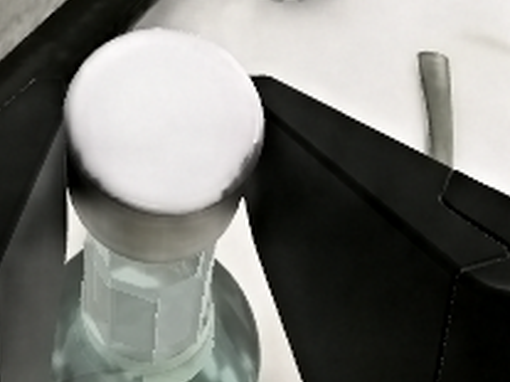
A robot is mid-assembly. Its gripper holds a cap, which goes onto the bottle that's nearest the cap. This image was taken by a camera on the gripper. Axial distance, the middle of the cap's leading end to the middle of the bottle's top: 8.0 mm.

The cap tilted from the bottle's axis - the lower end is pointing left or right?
left

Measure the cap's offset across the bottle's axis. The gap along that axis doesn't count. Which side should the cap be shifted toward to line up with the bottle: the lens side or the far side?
the lens side

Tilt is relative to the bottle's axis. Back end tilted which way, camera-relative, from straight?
Toward the camera.
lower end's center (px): (153, 176)
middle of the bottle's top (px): (150, 239)
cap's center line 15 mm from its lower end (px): (160, 133)
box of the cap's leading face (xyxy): [66, 96, 240, 265]
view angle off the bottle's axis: 32°
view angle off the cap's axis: 19°
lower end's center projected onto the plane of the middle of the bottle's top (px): (151, 210)
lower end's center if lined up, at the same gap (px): (152, 205)
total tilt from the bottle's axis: 17°
